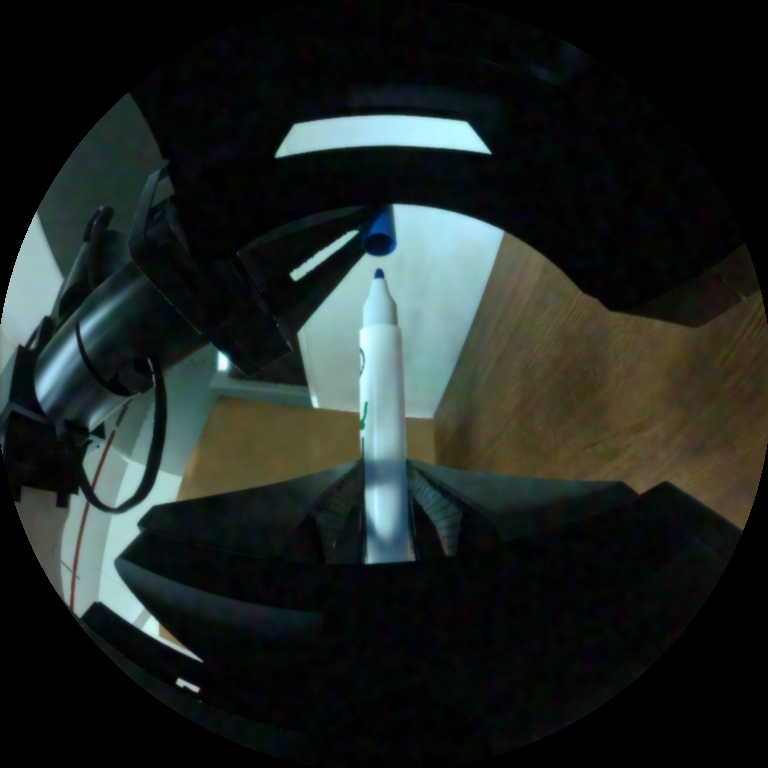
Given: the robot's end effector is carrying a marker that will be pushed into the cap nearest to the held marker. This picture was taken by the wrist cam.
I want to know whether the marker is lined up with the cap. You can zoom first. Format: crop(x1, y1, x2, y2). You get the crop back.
crop(330, 210, 450, 330)
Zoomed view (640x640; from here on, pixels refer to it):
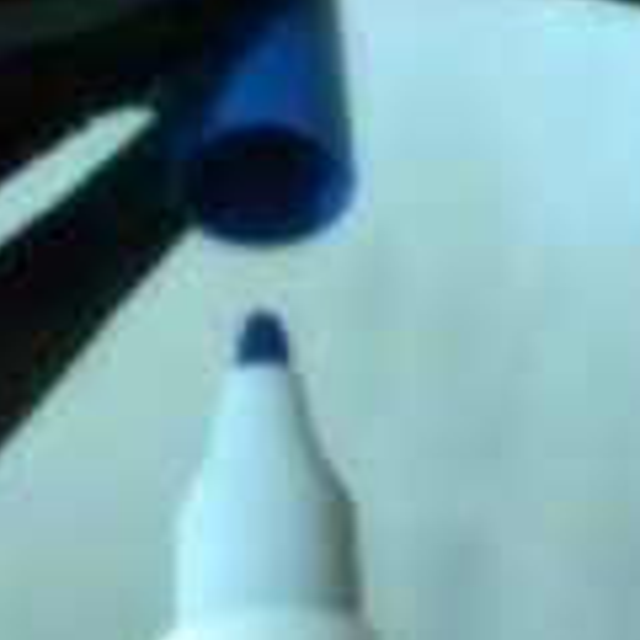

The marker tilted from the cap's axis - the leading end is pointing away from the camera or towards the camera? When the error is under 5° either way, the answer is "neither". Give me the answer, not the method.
Towards

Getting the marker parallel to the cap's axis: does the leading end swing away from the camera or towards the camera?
Away
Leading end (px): [262, 313]
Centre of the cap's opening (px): [261, 185]
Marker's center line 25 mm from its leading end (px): [269, 611]
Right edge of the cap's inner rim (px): [344, 185]
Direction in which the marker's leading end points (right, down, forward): [-0.03, -0.99, 0.16]
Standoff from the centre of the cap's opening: 14.5 mm
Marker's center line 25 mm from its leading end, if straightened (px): [262, 584]
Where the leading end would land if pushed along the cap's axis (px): [262, 190]
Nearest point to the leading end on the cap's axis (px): [261, 308]
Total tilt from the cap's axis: 10°
